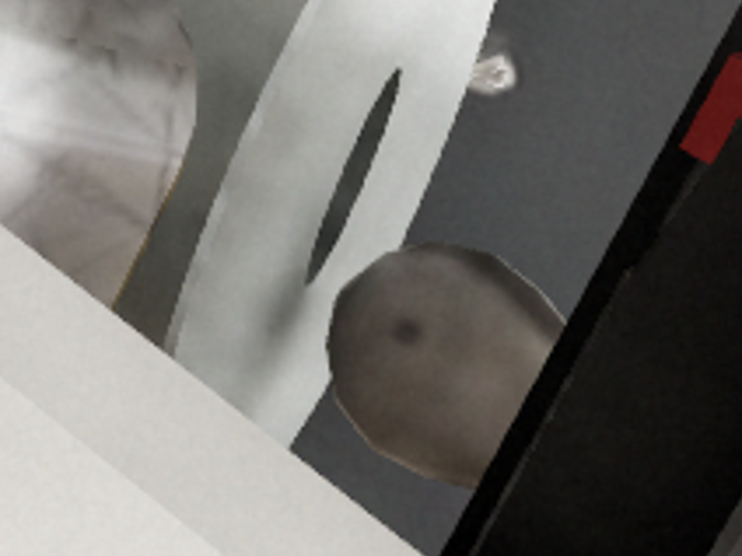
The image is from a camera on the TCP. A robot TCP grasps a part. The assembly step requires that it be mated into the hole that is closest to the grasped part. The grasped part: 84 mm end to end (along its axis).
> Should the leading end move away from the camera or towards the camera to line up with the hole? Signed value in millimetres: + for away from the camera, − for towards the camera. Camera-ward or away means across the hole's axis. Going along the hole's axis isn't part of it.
1

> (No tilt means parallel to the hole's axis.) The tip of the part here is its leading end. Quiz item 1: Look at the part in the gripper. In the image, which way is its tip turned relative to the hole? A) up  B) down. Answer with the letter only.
A

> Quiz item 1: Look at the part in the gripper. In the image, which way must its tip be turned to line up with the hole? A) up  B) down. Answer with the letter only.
B

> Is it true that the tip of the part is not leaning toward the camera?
Yes

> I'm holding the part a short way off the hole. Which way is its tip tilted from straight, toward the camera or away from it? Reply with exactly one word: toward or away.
away

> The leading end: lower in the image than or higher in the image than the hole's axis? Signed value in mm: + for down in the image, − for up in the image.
9

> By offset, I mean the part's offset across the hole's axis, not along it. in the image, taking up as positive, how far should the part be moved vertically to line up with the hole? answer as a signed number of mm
+9 mm
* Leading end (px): [345, 294]
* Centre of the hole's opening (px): [353, 176]
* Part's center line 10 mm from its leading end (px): [445, 362]
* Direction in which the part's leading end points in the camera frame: [-0.80, -0.50, 0.32]
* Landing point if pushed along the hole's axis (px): [306, 276]
